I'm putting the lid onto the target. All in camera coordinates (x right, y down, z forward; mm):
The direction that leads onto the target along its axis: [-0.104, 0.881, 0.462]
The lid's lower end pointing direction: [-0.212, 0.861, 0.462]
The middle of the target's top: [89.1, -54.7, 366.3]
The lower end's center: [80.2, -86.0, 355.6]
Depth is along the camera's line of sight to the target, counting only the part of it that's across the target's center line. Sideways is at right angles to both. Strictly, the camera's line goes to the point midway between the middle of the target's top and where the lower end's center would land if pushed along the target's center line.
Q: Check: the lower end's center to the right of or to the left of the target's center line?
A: Left
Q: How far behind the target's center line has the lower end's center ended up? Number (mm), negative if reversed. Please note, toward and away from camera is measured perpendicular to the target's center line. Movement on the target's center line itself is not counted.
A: 1.7
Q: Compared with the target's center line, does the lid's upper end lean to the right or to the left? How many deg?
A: Right, 6 degrees
